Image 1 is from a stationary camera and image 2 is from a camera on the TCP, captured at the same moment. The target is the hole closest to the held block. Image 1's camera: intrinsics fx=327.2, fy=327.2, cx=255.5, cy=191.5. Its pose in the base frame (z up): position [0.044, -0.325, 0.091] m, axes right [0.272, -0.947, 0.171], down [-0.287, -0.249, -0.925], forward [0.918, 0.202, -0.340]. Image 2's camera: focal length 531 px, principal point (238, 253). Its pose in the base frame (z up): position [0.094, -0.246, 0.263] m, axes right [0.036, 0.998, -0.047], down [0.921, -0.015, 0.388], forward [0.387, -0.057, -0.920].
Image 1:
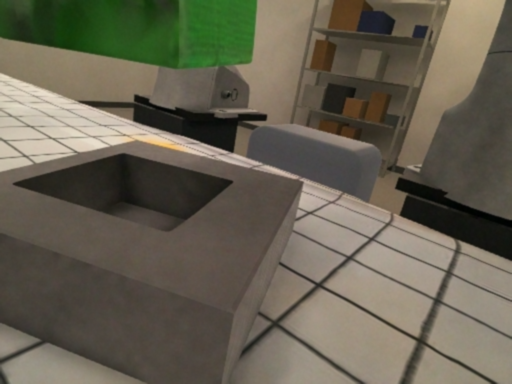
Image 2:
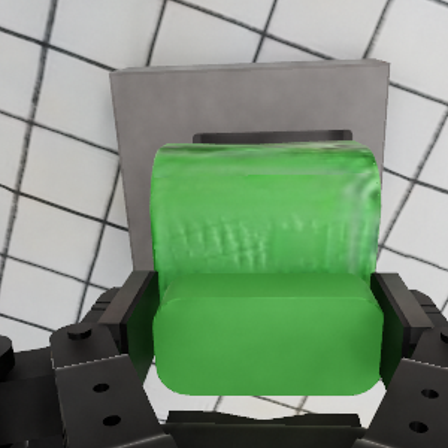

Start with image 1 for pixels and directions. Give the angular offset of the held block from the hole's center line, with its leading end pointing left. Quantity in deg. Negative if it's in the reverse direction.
-4

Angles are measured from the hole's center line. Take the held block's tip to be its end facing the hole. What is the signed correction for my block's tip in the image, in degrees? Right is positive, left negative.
-4°

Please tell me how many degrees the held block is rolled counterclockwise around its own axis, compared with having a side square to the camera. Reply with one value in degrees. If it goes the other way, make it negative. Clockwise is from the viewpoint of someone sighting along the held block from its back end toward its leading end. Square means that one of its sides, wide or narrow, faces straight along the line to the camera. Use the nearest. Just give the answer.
-34

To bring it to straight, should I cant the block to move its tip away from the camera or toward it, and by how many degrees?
Tip toward the camera, 4°

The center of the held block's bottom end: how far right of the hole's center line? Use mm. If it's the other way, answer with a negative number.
-1

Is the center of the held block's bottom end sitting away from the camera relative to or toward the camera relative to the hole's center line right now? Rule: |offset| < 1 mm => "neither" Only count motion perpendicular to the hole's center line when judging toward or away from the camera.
toward

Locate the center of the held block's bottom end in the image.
(146, 53)

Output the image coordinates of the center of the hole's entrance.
(140, 182)

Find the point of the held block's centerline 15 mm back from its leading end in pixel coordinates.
(145, 7)

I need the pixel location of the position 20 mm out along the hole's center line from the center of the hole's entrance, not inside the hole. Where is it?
(143, 139)

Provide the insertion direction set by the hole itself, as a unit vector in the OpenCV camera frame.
[-0.17, 0.92, 0.34]

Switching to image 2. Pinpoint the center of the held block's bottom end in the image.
(260, 234)

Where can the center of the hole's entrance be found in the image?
(272, 208)

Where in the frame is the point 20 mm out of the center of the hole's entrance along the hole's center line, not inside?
(273, 223)

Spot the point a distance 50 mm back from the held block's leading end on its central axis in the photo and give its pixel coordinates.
(261, 286)

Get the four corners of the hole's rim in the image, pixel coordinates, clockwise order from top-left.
(190, 133), (353, 129), (346, 275), (201, 277)

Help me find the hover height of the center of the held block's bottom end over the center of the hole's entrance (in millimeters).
55 mm

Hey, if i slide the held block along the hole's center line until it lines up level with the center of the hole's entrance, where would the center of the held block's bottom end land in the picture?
(261, 190)

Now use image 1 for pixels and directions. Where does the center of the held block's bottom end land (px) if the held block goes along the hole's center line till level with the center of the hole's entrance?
(139, 189)

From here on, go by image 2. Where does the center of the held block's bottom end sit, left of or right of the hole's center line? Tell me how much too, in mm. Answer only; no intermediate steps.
left, 5 mm

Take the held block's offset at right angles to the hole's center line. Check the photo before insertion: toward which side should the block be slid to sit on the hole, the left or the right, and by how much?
The right, 5 mm
